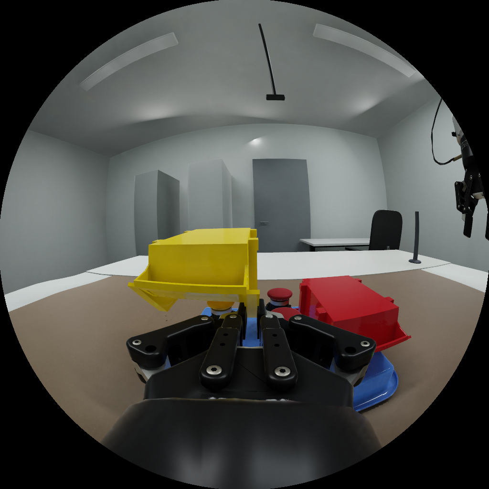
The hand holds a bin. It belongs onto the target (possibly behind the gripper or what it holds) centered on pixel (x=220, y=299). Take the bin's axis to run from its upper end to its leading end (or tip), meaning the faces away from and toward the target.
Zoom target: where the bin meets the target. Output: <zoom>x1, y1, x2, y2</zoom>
<zoom>130, 190, 290, 350</zoom>
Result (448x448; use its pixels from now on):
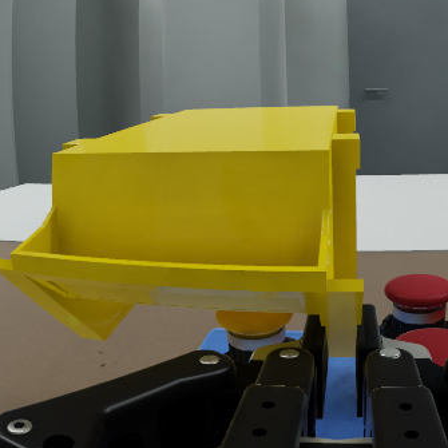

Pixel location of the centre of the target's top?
(253, 306)

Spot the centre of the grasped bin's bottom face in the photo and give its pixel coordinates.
(245, 273)

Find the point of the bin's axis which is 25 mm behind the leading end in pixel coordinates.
(241, 227)

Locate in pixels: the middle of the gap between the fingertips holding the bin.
(342, 333)

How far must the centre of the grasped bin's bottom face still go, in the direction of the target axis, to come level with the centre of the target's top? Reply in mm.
17 mm

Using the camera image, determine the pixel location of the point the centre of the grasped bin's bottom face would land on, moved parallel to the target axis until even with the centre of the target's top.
(248, 304)

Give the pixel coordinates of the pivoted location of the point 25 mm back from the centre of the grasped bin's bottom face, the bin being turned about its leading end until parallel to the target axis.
(242, 226)

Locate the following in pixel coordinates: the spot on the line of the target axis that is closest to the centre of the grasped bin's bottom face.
(251, 275)

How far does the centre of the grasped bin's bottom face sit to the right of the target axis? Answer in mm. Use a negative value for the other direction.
-3

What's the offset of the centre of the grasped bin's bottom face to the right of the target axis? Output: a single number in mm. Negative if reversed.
-3

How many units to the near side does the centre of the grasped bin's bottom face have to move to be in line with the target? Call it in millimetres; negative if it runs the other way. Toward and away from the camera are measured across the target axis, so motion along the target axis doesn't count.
+2

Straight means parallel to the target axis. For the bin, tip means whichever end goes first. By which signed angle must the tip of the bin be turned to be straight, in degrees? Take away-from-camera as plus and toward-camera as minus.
-4°
